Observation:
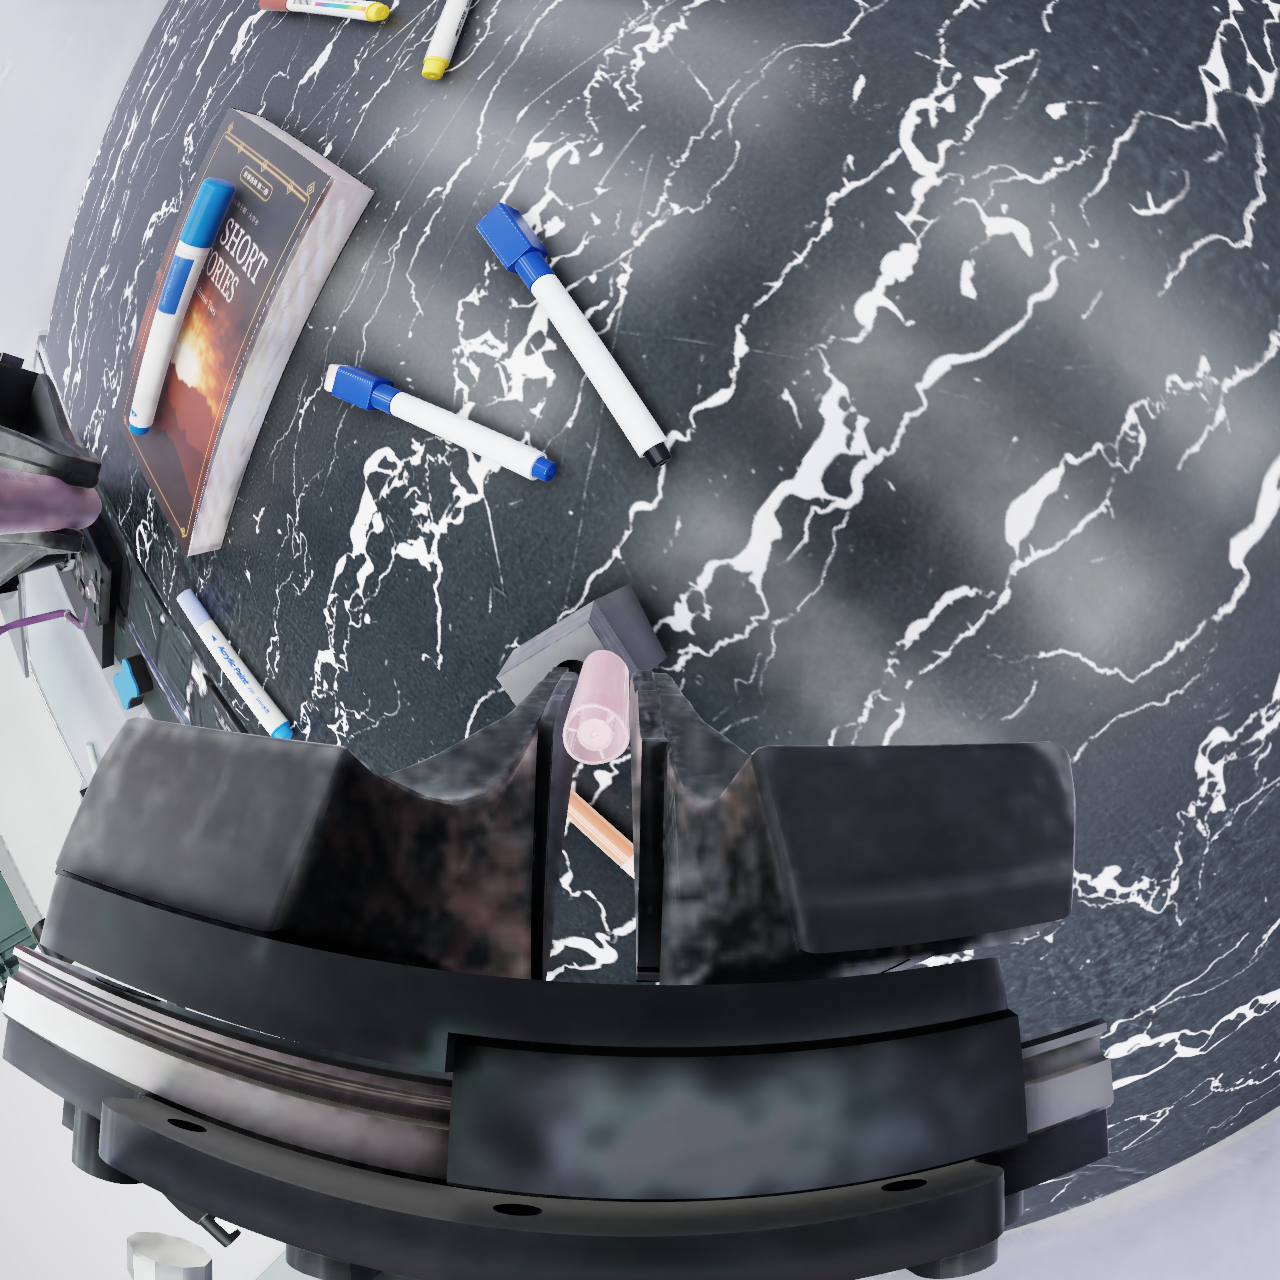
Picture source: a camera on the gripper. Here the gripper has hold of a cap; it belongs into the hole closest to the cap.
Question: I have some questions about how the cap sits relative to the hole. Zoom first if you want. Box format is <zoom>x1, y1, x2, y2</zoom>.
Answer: <zoom>510, 560, 690, 740</zoom>
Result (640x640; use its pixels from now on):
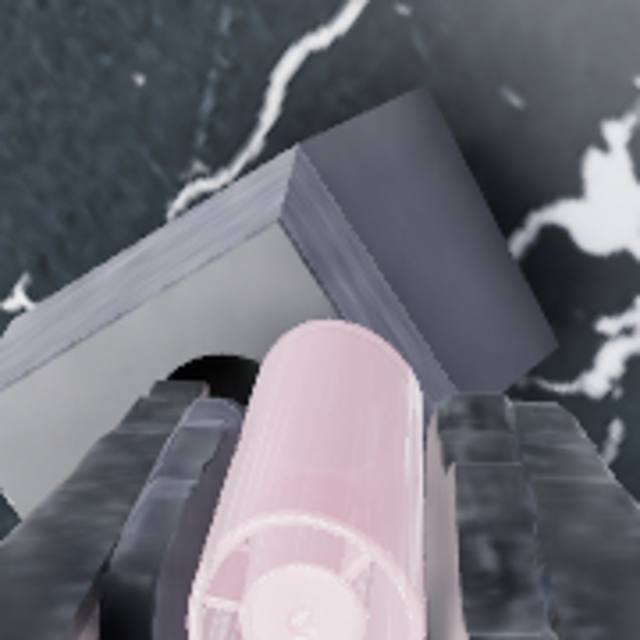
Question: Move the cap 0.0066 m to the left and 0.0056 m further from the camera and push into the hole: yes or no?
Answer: Yes. It's already straight, so go ahead.
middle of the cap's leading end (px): (335, 401)
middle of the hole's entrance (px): (230, 448)
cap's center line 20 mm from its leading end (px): (320, 502)
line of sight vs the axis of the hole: 20°
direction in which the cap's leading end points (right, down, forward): [-0.01, -0.26, 0.97]
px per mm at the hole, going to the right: 14.1
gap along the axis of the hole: 0.0025 m
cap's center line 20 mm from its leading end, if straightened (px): (324, 503)
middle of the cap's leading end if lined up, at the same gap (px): (228, 459)
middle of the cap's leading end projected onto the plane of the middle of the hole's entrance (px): (336, 390)
